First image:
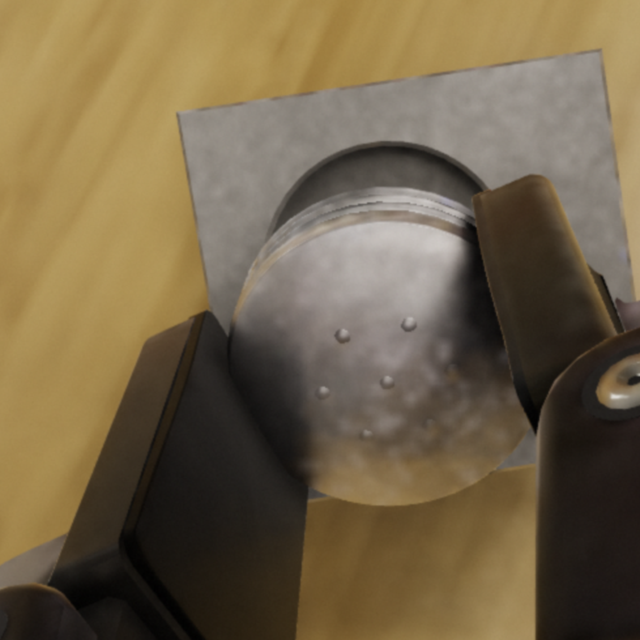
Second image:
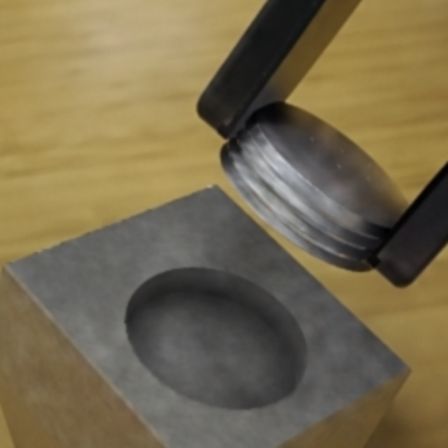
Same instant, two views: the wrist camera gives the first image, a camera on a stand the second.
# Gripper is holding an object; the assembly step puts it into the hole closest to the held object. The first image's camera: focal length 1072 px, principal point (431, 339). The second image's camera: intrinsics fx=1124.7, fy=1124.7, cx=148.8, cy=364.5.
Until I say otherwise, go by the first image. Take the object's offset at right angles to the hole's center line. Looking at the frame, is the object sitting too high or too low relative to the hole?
Too low

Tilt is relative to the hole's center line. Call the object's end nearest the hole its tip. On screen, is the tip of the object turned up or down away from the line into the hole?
up

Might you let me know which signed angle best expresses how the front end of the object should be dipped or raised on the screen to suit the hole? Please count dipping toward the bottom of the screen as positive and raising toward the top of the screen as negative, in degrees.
+20°

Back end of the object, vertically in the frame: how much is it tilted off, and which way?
20°, down
